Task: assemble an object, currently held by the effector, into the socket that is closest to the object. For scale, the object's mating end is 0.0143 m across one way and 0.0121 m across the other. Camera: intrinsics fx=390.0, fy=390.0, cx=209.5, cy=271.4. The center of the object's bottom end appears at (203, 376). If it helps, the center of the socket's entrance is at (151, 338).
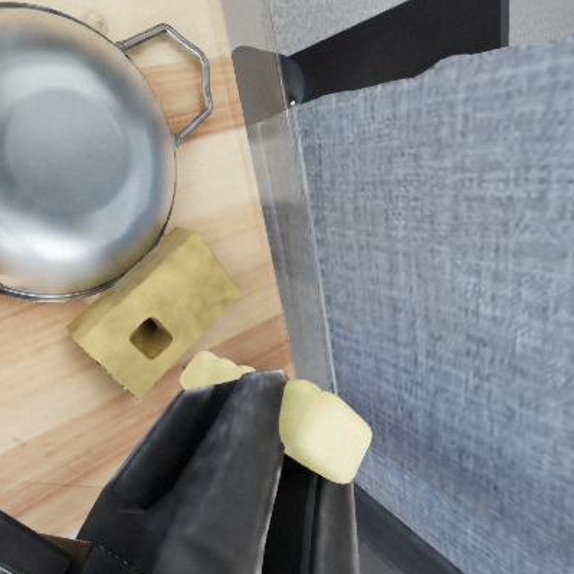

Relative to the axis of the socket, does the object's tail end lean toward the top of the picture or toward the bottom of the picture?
Up
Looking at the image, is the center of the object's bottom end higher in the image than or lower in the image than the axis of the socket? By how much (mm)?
1.6 mm higher
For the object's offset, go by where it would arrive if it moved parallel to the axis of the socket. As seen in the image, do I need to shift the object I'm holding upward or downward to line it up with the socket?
downward
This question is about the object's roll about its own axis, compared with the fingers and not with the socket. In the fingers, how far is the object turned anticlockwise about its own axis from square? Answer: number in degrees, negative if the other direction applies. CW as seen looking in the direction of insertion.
3.3
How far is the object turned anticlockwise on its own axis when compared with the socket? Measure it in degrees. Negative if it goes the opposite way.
7.9
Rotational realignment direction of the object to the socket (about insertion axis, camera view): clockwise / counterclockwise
clockwise
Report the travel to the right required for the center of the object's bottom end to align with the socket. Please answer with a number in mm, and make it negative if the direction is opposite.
-0.3
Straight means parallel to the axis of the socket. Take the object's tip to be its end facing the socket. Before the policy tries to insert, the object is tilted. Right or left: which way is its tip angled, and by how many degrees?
Right, 3.5 degrees
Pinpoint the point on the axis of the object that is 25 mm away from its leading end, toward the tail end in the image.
(249, 397)
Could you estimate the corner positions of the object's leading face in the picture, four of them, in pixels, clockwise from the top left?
(197, 346), (231, 373), (210, 406), (175, 380)
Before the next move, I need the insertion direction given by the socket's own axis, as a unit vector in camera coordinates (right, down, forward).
[-0.49, -0.16, 0.85]
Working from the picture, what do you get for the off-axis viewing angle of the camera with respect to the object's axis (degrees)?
26.9
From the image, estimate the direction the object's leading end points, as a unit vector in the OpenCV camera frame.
[-0.43, 0.05, 0.90]
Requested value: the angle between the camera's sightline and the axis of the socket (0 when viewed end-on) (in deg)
28.6
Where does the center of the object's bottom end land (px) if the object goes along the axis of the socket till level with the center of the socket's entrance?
(152, 334)
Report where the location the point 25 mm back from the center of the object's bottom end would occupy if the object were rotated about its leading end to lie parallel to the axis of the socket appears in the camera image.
(256, 419)
